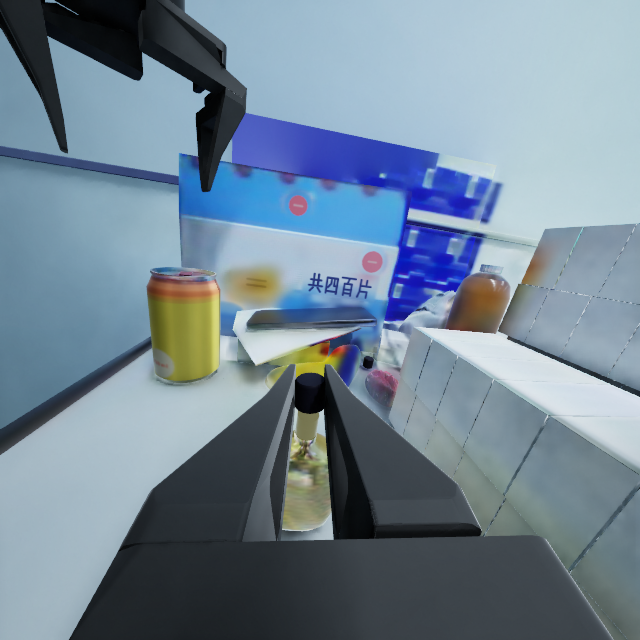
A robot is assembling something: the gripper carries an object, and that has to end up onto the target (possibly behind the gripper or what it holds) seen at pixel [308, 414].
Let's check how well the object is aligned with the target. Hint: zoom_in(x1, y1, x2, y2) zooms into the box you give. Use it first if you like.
zoom_in(270, 360, 370, 460)
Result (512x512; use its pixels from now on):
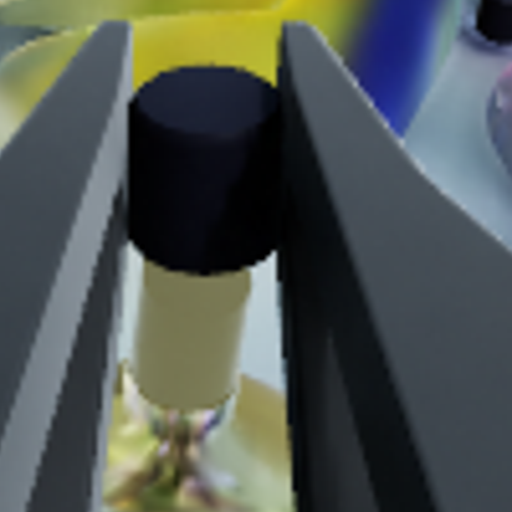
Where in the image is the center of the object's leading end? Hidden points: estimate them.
[205, 230]
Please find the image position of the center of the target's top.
[197, 277]
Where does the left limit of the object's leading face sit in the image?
[126, 226]
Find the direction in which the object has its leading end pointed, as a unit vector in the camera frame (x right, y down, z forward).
[-0.03, 0.97, 0.23]
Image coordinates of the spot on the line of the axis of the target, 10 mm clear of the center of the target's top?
[209, 194]
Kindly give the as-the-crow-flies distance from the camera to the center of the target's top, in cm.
12.8 cm
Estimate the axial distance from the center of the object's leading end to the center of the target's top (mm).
10 mm
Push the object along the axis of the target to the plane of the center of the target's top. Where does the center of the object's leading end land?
[193, 312]
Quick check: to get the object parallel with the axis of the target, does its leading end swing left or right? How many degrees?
Left, 6 degrees
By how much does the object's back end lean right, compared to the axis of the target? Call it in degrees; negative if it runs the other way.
-6
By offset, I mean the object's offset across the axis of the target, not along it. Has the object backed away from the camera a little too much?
No
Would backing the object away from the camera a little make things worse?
No
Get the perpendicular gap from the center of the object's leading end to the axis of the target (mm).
5 mm
